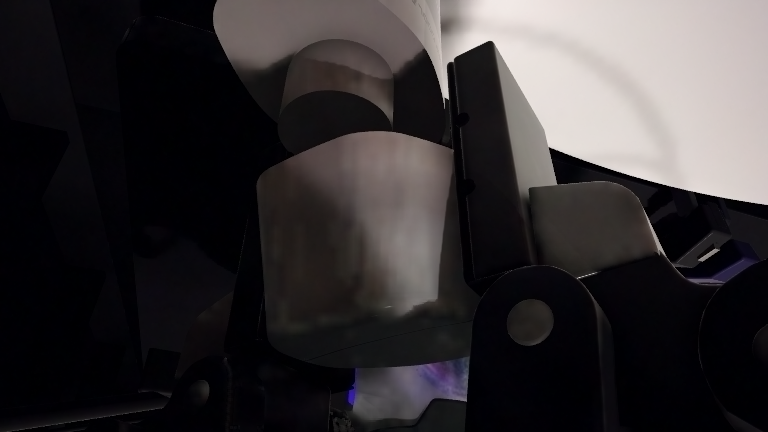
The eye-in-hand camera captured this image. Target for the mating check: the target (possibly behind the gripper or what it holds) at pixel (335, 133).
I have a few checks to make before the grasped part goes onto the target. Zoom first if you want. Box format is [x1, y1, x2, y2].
[210, 0, 600, 390]
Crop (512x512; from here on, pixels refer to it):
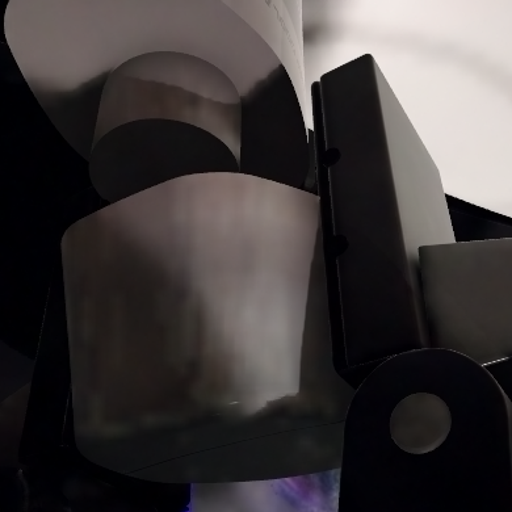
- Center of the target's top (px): [164, 175]
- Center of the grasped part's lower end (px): [243, 268]
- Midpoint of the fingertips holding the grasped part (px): [249, 180]
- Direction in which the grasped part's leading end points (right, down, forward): [-0.14, -0.91, 0.38]
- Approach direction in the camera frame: [0.02, -0.82, 0.57]
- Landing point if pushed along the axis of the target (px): [244, 197]
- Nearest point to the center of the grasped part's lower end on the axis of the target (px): [157, 247]
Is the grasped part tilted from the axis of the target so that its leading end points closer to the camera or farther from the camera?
Closer
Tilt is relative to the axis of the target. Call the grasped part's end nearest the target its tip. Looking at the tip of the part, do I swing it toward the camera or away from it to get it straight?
Away
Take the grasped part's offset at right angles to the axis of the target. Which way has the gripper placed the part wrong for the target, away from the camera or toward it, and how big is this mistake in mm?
Away from the camera, 3.1 mm.
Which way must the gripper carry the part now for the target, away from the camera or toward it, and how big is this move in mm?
Toward the camera, 3.1 mm.
